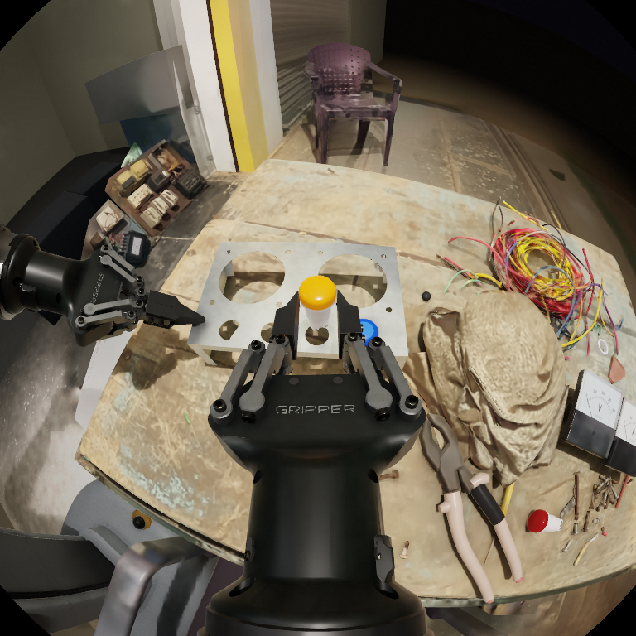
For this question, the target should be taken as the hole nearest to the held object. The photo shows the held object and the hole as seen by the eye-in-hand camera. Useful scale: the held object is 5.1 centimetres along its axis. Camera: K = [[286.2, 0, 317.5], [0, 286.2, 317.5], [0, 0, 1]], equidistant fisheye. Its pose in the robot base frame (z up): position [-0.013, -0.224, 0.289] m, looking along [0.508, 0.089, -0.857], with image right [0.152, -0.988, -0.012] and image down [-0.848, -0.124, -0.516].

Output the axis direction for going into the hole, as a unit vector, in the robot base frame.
[0.00, 0.00, -1.00]
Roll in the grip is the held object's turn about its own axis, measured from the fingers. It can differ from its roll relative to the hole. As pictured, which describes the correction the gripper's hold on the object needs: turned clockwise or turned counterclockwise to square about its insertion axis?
It needs to be turned clockwise.
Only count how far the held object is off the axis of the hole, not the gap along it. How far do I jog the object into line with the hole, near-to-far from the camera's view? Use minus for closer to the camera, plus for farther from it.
-2.0 mm
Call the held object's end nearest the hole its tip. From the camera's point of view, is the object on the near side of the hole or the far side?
The far side.
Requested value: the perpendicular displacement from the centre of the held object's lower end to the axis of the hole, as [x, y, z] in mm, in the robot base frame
[-2.2, 1.4, 0.0]
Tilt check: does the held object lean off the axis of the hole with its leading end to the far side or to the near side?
Near side
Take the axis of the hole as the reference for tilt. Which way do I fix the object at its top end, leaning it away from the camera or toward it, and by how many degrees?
Toward the camera, 2°
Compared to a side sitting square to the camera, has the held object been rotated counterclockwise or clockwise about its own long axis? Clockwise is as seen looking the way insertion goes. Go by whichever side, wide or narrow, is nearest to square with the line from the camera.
Counterclockwise
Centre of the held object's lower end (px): [318, 324]
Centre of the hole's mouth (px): [317, 334]
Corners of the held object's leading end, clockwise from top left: [308, 321], [323, 316], [328, 327], [313, 332]
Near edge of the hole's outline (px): [317, 345]
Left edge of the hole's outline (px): [304, 334]
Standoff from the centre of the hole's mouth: 15.0 mm
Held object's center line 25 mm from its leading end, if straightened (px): [318, 308]
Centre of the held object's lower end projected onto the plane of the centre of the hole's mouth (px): [318, 332]
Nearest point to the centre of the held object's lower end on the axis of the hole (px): [316, 326]
